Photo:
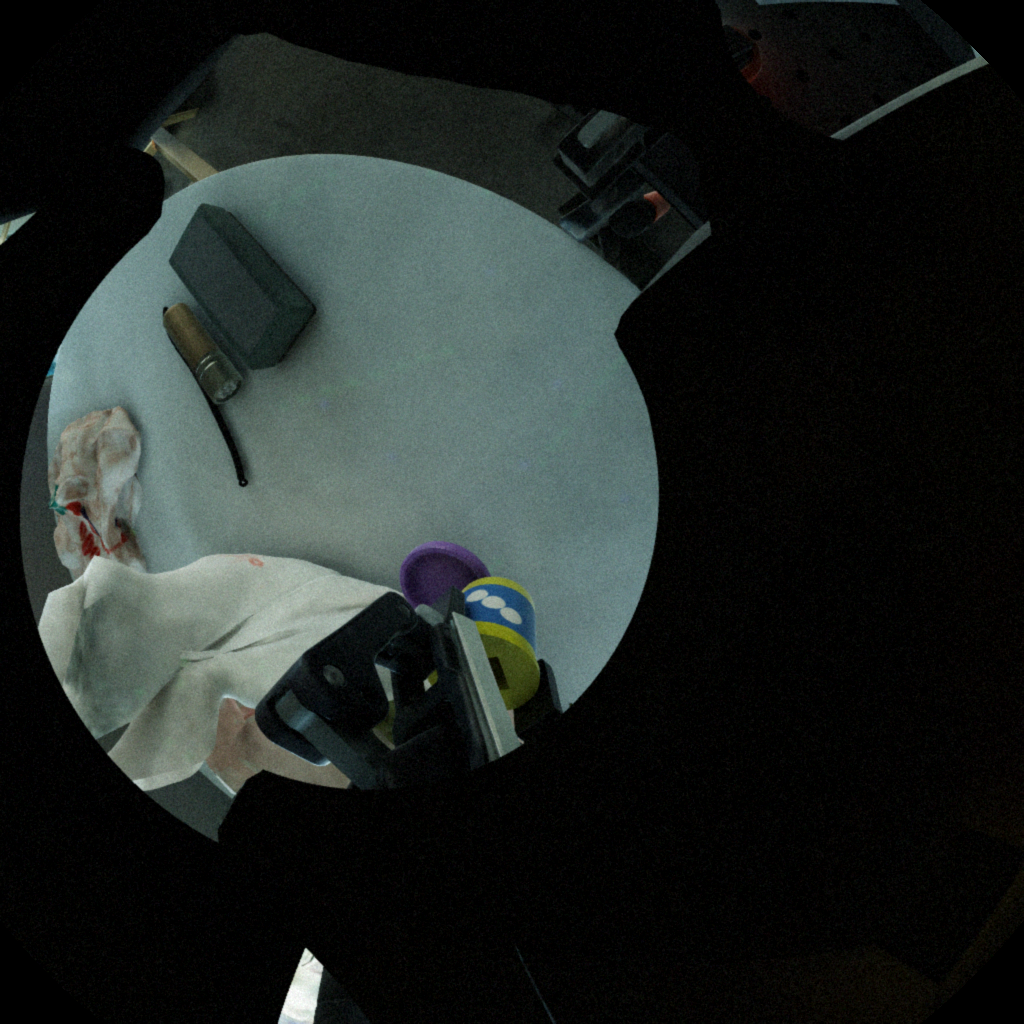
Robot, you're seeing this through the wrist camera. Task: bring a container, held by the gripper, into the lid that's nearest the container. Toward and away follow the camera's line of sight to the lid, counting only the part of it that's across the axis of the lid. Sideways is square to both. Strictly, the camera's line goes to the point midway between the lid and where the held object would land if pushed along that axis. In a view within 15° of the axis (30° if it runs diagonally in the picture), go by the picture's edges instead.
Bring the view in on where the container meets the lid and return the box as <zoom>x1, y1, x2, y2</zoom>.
<zoom>350, 470, 670, 790</zoom>
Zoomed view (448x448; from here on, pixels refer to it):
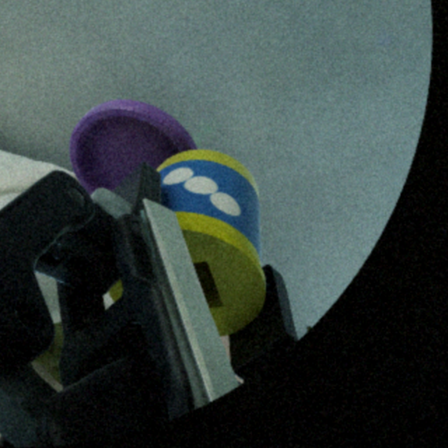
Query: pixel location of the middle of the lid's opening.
(131, 168)
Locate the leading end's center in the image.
(205, 192)
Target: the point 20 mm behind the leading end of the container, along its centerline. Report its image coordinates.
(198, 228)
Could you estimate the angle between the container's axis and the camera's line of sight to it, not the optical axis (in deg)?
37 deg
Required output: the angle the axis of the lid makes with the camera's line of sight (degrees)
39 deg
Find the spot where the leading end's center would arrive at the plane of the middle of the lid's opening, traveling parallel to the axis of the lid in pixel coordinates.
(208, 184)
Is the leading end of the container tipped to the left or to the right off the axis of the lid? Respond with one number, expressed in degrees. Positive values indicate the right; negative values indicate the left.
-8
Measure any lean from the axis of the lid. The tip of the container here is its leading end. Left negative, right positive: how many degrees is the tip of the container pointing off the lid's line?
-8°
